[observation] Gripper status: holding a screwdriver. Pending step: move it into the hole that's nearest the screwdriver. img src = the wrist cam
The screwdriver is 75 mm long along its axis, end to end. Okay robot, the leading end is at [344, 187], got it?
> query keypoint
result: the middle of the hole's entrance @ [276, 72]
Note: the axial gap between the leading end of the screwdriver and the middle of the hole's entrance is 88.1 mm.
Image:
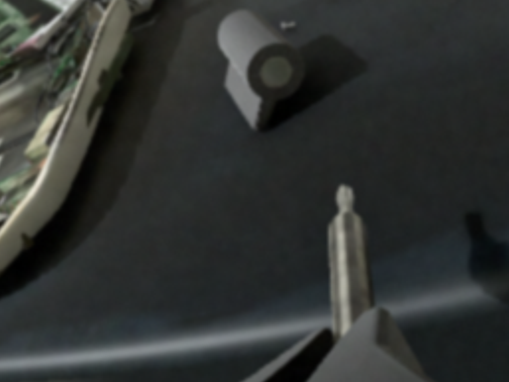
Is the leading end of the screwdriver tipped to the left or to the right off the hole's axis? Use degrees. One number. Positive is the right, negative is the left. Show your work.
Leading end at [344, 187]
30 mm back along its center line: [351, 276]
If it were straight, that would be at [402, 258]
The difference has a component of 48.0 px to the left
At about 5.43 px/mm, that's 48.0 / 5.43 = 8.8 mm
Its rear end leans asin(8.8 / 30) = 17° that way, so its leading end points to the right
So: 17
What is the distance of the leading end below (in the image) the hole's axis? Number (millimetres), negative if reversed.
-3.0
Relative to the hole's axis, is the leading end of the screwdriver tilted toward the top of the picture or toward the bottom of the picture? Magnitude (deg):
Up, 5°
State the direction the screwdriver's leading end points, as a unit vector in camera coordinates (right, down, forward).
[-0.03, -0.38, 0.93]
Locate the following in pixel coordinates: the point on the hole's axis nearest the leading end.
[384, 193]
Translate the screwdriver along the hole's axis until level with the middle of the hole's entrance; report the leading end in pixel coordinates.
[247, 65]
